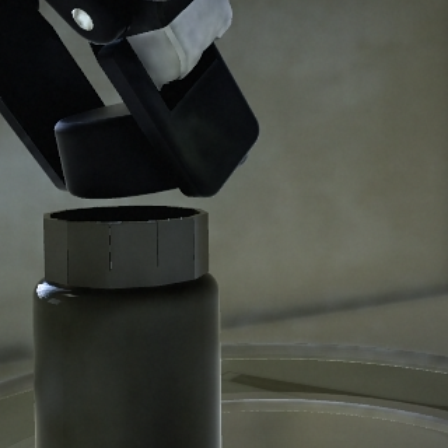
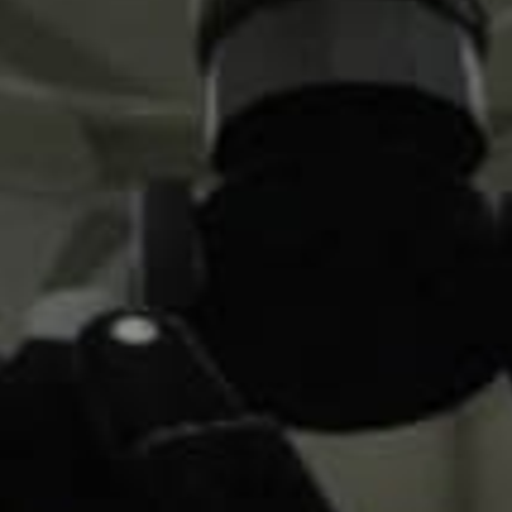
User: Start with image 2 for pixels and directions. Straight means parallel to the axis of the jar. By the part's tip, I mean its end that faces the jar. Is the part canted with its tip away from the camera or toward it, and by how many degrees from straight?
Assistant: Tip away from the camera, 11°
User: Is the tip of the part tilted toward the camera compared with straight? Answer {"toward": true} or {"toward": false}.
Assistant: {"toward": false}
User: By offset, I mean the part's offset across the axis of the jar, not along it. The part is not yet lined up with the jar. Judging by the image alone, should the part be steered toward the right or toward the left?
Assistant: Toward the right
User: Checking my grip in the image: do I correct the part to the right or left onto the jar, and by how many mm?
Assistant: Right, 2.0 mm
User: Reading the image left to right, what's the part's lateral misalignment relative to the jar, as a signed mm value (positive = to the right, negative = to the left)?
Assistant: -2.0 mm
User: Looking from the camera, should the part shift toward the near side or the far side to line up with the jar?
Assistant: Near side
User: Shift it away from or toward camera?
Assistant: Toward
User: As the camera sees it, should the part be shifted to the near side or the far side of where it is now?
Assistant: the near side
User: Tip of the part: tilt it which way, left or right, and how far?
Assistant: 3° to the right
